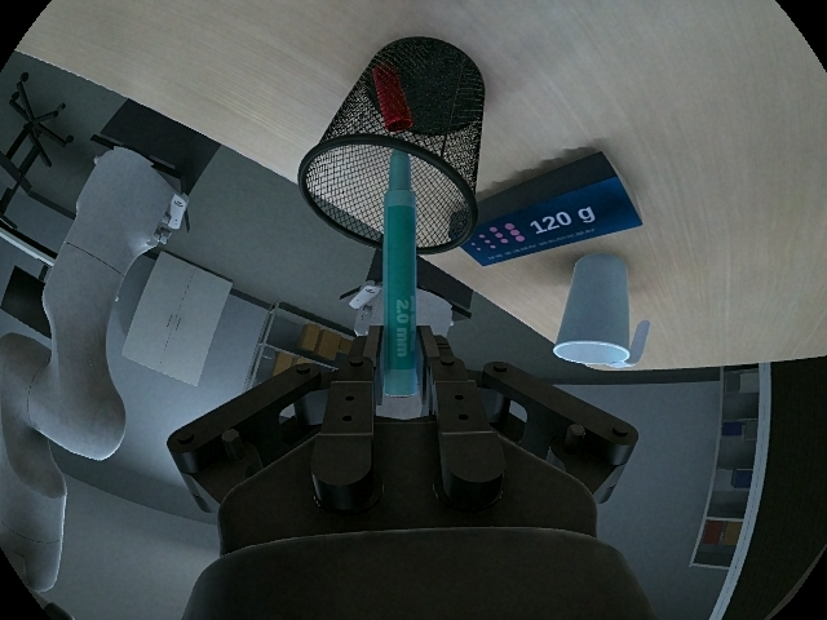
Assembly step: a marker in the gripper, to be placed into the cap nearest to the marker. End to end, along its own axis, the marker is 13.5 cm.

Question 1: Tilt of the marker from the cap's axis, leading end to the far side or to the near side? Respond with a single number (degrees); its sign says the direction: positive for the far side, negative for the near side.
9

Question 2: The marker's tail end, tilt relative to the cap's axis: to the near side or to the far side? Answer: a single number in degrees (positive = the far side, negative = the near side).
-9

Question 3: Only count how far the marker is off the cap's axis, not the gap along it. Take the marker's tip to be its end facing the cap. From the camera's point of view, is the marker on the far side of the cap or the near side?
The near side

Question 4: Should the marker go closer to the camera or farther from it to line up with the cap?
Farther

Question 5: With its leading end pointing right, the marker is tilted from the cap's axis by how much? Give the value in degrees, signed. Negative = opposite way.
13

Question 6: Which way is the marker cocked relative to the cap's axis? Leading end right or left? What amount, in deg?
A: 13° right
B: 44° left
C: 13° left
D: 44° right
A

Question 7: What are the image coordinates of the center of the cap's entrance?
x=399, y=125

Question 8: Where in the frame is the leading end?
x=400, y=136

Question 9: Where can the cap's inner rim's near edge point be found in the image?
x=398, y=120

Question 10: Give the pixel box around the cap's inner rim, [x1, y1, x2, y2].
[387, 119, 411, 131]

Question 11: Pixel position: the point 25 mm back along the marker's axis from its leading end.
x=400, y=176

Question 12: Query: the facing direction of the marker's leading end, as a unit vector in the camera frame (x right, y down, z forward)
[-0.01, -1.00, 0.03]

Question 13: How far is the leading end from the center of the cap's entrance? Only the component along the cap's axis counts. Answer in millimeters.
11.1 mm

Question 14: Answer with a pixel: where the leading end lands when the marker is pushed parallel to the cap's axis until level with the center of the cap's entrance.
x=395, y=119

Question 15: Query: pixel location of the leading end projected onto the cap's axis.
x=403, y=142
